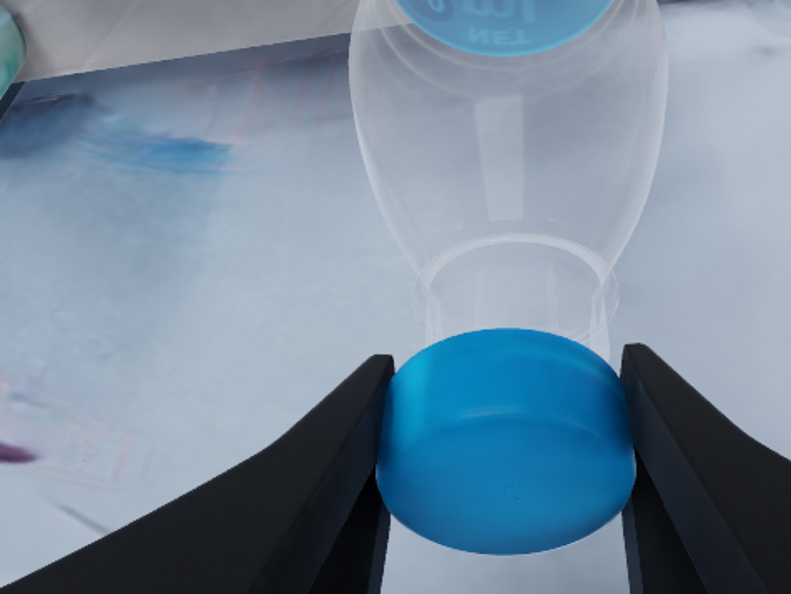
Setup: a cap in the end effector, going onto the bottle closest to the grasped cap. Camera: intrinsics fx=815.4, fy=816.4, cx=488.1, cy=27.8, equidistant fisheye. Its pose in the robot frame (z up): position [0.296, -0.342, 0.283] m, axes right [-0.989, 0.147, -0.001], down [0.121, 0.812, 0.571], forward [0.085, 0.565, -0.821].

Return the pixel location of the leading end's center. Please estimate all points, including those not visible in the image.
[505, 412]
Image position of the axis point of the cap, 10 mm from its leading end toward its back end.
[505, 469]
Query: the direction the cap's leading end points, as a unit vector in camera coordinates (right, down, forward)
[0.00, -0.36, 0.93]
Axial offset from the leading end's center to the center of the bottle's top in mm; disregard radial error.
6 mm
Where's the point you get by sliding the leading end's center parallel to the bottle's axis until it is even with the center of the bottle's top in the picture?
[504, 373]
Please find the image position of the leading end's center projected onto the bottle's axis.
[518, 414]
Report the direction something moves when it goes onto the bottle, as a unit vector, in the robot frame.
[0.00, 0.00, -1.00]
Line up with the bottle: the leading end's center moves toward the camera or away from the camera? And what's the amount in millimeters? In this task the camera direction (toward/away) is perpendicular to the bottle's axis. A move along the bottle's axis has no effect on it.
1 mm away
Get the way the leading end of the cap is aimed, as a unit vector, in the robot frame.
[0.03, 0.24, -0.97]
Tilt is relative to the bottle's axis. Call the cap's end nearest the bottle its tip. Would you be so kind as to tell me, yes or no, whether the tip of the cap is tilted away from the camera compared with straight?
Yes
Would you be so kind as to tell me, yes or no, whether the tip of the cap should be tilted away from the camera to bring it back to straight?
No
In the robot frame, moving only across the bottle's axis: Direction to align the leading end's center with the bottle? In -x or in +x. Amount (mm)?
2 mm -x
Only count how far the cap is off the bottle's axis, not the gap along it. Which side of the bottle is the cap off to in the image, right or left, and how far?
Left, 2 mm
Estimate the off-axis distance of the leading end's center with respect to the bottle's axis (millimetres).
2
